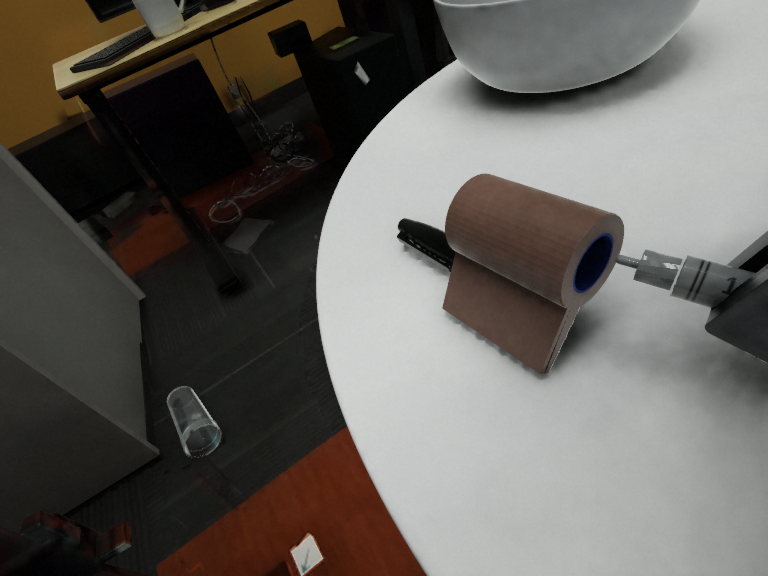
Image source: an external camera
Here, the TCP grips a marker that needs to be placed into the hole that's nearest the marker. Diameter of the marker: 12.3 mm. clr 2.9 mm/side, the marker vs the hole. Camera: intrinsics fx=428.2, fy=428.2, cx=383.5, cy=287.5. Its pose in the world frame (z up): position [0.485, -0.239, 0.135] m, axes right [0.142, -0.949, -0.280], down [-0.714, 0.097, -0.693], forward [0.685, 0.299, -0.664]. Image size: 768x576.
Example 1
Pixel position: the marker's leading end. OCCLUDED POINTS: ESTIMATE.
(615, 258)

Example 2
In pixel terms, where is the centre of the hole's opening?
(593, 263)

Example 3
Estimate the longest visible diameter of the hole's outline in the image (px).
61 px

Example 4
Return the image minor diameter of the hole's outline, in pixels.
24 px

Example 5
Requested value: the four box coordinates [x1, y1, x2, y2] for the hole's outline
[575, 235, 611, 290]

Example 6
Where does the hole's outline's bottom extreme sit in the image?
(579, 290)

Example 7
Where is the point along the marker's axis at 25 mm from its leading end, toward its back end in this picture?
(714, 285)

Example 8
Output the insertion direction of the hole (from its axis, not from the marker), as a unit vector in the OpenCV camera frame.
[-0.59, -0.42, 0.69]

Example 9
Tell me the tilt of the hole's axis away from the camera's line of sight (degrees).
68°

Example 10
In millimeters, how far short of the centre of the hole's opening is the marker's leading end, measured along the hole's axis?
3.9 mm

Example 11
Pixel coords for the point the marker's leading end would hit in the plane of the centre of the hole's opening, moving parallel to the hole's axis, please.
(603, 253)

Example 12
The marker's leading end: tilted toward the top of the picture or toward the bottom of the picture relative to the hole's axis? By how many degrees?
down, 6°

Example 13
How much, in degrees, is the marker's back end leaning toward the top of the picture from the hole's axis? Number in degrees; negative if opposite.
+6

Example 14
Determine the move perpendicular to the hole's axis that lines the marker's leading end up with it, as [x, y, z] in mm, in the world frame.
[-3.4, 3.2, -0.8]

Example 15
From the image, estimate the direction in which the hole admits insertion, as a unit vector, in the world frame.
[0.69, 0.72, 0.00]

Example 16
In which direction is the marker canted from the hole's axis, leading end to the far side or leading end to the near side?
near side

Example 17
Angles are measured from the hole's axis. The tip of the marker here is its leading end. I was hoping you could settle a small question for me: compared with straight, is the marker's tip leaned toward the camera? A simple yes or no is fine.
Yes

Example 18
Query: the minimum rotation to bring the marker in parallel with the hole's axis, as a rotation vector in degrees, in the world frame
[-4, 4, -14]

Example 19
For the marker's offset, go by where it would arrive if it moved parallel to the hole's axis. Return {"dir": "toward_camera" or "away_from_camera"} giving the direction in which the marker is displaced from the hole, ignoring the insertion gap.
{"dir": "away_from_camera"}

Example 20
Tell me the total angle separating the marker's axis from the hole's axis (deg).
16°
